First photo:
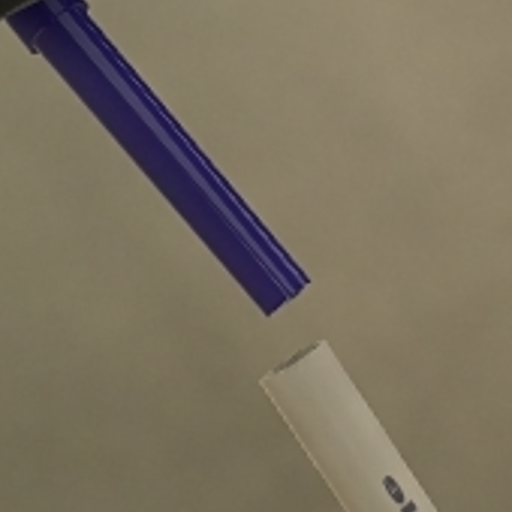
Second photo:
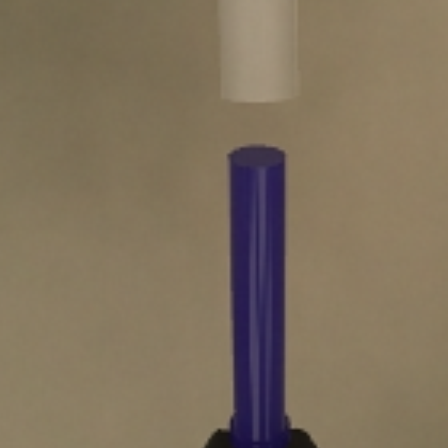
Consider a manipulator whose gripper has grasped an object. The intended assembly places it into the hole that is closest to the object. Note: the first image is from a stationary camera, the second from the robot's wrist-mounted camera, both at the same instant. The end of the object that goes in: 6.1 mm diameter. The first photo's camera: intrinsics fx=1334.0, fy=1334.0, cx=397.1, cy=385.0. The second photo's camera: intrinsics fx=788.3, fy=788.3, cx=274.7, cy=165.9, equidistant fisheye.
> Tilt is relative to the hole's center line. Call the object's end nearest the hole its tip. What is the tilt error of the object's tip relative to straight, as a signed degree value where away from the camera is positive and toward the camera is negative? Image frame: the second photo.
-9°
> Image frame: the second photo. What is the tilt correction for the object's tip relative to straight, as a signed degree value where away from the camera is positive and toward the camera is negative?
+9°
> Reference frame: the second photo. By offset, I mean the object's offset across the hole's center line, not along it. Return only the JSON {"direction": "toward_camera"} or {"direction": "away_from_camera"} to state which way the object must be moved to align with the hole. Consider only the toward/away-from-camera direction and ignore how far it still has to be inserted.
{"direction": "away_from_camera"}
